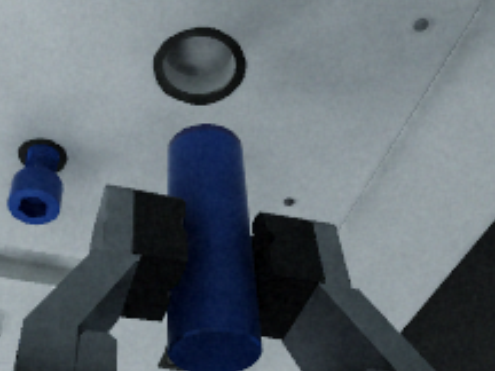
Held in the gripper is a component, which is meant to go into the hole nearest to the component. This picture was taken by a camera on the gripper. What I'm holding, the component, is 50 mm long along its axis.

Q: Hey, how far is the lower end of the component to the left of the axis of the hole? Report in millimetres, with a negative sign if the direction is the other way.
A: 0
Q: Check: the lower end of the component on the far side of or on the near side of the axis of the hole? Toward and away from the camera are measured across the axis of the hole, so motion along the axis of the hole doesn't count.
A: far side
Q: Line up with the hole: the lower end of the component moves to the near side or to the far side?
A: near side
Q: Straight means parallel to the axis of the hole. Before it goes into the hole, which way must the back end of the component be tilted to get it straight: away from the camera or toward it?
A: The back end must be tilted 3° toward the camera.
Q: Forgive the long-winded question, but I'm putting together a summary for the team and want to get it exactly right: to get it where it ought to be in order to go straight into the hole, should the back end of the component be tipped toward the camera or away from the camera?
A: Toward
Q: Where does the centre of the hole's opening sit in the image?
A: (199, 67)
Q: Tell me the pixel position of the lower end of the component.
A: (204, 149)
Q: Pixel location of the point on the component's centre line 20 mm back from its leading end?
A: (208, 220)
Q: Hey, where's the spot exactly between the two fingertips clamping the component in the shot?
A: (210, 221)
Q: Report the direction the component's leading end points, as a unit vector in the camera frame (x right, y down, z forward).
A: [0.00, -0.73, 0.68]
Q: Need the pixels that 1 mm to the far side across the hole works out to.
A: 3.5
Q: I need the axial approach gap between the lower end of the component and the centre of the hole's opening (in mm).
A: 23
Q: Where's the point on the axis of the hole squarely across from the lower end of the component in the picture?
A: (202, 132)
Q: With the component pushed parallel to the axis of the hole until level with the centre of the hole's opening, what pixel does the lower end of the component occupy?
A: (201, 84)
